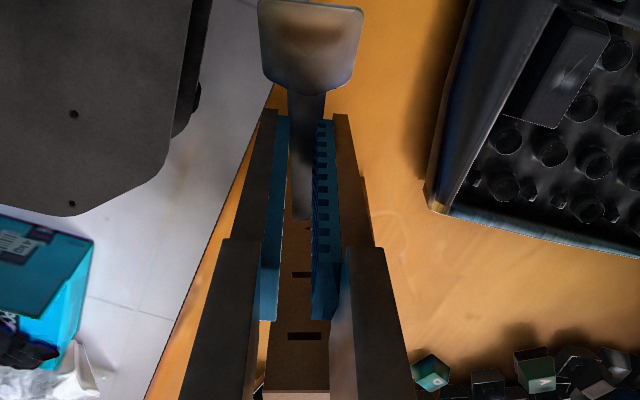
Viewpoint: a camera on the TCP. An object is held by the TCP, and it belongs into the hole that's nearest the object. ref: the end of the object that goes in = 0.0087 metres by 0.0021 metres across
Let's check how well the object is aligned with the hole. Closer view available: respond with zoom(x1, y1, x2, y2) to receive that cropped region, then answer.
zoom(170, 80, 440, 350)
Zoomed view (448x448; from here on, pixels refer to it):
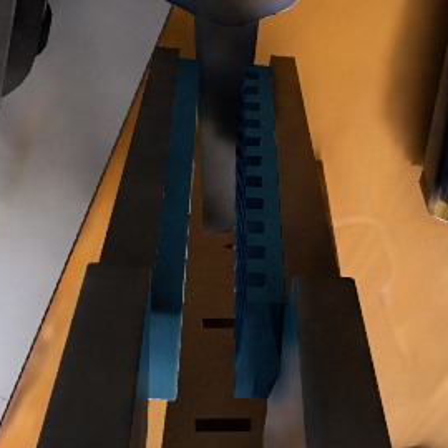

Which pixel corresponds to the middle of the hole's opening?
(226, 323)

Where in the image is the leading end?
(218, 234)

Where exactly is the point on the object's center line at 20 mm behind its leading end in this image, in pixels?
(223, 136)

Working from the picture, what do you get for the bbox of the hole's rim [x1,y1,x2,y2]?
[201, 317, 250, 328]

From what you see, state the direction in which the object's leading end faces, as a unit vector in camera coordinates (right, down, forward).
[-0.07, 0.79, 0.61]

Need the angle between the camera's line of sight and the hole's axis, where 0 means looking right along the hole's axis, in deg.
48

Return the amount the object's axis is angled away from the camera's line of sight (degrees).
49

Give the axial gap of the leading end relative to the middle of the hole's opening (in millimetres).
22.7

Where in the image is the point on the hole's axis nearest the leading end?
(222, 224)

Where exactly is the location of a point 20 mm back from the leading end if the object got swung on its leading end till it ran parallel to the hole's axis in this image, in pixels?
(213, 130)

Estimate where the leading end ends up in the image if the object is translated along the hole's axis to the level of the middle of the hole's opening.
(222, 333)

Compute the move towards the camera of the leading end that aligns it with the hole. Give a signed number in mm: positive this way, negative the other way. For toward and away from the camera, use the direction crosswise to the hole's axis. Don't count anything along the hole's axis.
-2.9

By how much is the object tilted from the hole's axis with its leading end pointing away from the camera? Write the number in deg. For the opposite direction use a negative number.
5

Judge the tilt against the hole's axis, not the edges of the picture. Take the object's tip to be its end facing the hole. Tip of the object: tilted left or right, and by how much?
Left by 4°

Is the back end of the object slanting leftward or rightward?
It slants rightward.

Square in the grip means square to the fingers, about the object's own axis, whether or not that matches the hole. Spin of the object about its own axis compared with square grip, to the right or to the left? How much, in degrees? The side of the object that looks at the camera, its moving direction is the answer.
0 deg

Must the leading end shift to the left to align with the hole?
no

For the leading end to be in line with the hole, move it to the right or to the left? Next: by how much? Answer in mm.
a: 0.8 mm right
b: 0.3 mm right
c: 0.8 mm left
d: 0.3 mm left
a

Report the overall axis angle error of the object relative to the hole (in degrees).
7
